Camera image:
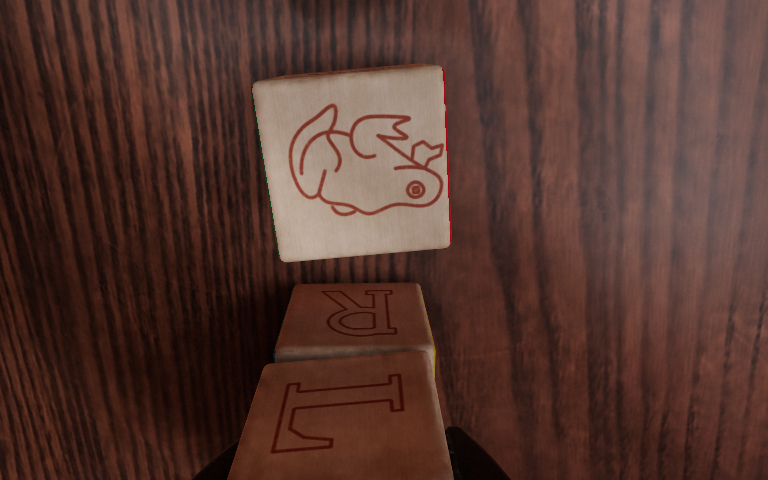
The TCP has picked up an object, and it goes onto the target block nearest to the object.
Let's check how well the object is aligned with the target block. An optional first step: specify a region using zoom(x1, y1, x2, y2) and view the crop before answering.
zoom(180, 130, 530, 480)
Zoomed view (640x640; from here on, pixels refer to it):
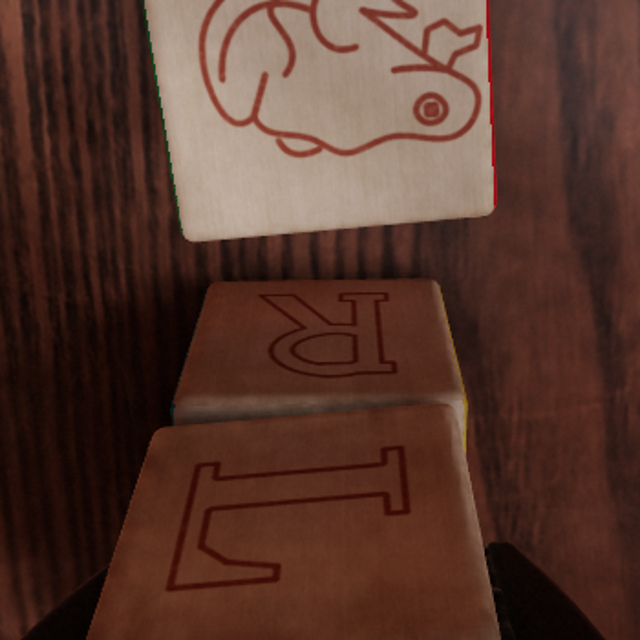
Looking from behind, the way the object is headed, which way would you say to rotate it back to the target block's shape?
Clockwise.
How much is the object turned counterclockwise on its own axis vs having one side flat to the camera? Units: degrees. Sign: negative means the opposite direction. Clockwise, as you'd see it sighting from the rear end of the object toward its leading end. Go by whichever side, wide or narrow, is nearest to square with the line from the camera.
8
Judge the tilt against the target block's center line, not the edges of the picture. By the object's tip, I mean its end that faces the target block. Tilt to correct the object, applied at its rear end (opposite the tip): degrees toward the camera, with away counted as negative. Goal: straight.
2°
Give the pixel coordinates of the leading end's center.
(319, 530)
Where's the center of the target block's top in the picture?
(321, 526)
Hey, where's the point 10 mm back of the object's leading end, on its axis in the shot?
(316, 604)
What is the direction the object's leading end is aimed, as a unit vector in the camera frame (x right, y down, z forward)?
[-0.03, -0.36, 0.93]
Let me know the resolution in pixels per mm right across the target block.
9.6
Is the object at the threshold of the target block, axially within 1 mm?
yes
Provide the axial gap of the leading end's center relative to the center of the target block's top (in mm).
0.4
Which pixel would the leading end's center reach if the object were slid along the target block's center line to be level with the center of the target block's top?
(319, 527)
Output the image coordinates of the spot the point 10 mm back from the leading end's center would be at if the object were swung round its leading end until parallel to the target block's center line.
(316, 602)
